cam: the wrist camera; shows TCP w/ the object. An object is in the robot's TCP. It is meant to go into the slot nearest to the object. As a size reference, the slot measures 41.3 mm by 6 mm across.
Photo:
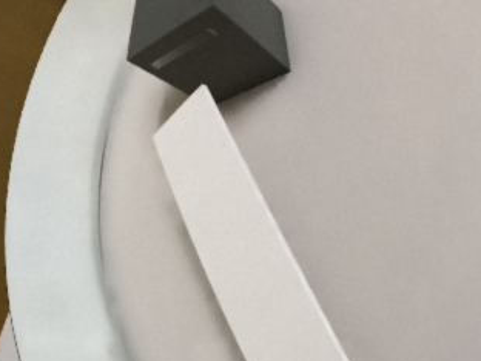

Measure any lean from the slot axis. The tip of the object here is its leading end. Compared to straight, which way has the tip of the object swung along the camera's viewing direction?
Away from the camera
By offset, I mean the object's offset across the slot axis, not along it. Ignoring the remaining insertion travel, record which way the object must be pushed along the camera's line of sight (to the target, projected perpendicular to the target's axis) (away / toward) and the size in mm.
Away, 3 mm
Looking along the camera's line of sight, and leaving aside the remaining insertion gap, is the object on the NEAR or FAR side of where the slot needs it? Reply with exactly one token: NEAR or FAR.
NEAR
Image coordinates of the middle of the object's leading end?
(177, 111)
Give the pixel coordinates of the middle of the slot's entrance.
(181, 49)
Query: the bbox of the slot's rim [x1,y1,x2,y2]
[151, 29, 215, 68]
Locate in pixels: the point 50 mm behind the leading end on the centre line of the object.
(216, 199)
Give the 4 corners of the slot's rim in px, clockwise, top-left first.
(151, 63), (207, 29), (215, 35), (159, 68)
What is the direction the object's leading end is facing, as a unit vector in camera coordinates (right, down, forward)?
[-0.44, -0.80, 0.41]
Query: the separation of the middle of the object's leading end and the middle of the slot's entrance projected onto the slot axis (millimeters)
39 mm
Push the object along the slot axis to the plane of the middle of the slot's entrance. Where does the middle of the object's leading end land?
(180, 46)
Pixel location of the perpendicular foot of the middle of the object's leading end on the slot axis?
(179, 113)
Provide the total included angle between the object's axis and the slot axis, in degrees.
21.4°
